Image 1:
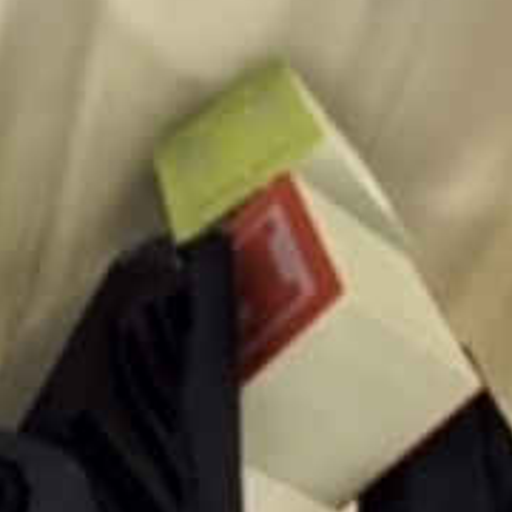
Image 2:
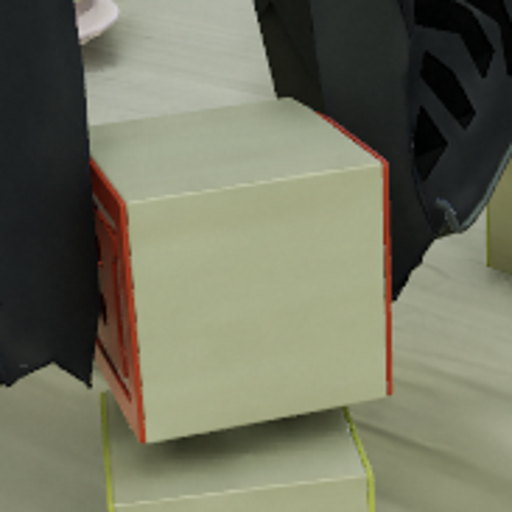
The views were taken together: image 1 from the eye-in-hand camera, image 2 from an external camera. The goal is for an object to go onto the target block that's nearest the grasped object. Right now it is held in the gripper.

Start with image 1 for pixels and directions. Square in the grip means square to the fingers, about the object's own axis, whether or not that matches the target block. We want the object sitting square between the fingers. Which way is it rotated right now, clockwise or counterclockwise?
Right now it's rotated clockwise, by 7.6°.
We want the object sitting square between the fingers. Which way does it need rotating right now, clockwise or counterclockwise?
It needs rotating counterclockwise, by 7.6°.
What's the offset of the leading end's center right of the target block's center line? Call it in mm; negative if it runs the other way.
-3.9
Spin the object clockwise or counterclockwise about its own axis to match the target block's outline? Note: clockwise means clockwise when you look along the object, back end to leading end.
Clockwise
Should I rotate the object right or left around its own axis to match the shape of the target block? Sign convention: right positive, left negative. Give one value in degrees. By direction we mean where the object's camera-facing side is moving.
10.9
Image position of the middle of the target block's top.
(302, 247)
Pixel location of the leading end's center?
(288, 278)
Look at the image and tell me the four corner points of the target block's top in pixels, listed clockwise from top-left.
(176, 244), (326, 137), (417, 249), (280, 344)
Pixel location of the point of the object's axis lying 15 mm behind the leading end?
(313, 341)
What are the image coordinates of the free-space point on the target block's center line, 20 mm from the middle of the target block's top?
(338, 329)
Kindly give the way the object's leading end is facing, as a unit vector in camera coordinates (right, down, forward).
[-0.22, -0.49, 0.84]
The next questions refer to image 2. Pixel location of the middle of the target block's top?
(227, 428)
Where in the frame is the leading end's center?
(232, 369)
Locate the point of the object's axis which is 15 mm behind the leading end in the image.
(225, 255)
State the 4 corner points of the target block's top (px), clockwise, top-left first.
(98, 389), (331, 362), (374, 473), (106, 506)
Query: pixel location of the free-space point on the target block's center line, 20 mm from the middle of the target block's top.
(213, 277)
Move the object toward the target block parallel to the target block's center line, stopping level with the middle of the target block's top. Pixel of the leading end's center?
(235, 413)
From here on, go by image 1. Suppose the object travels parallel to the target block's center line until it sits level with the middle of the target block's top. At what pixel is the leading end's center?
(279, 255)
